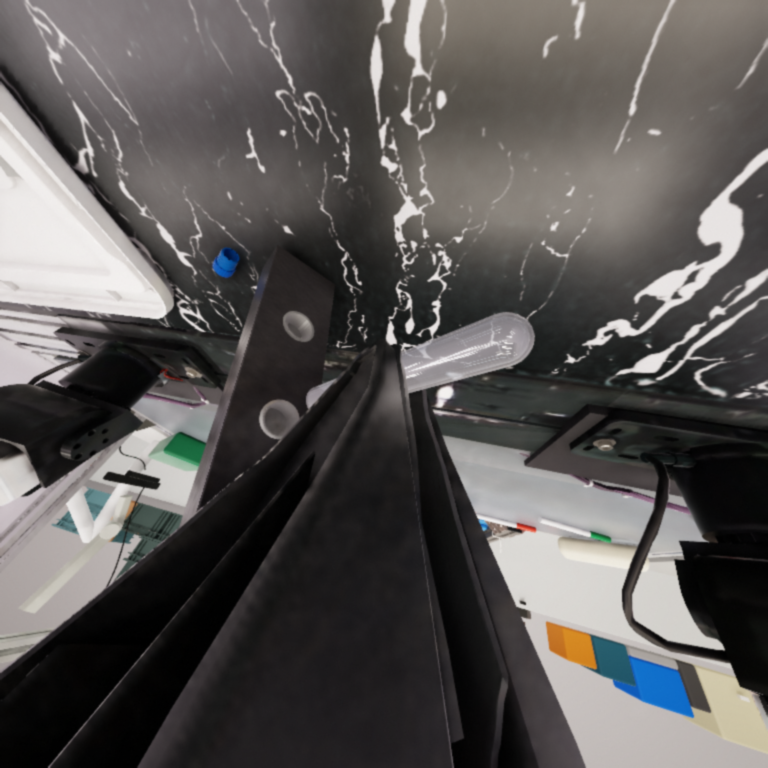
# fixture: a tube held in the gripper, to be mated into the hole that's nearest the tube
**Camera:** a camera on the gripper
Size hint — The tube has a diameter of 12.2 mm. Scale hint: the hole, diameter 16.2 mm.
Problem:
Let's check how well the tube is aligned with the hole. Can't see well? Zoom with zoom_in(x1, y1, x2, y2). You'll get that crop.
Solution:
zoom_in(230, 360, 360, 490)
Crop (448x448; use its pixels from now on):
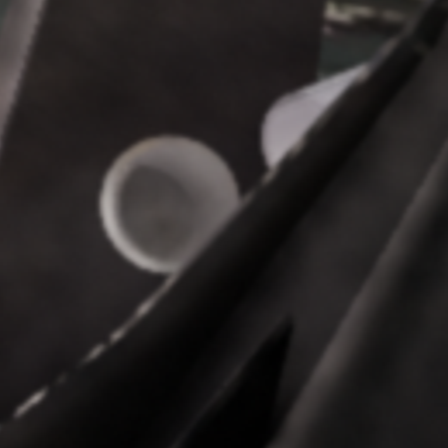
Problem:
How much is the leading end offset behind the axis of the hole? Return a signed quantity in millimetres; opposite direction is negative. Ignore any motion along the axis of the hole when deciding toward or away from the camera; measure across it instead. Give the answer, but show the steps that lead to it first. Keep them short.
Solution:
Leading end at (308,142), hole at (174,203)
Gap along the axis ≈ 28.1 mm
Pushed straight in, it lands at (200,190)
Its miss has a component of 29.2 px away from the viewer
Scale that way ≈ 7.03 px/mm
Offset = 29.2 / 7.03 = 4.2 mm
Answer: 4.2
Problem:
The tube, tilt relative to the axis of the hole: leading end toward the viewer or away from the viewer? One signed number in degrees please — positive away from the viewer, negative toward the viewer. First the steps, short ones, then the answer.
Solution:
If it were straight, the tube would be seen about 35° from end-on
It's seen about 35° from end-on
Its tail end leans 35 - 35 = 0°
Answer: 0
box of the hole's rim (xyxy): [112, 146, 230, 263]
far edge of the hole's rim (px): (225,180)
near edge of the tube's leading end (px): (266,160)
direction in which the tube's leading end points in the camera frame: [-0.74, 0.23, 0.63]
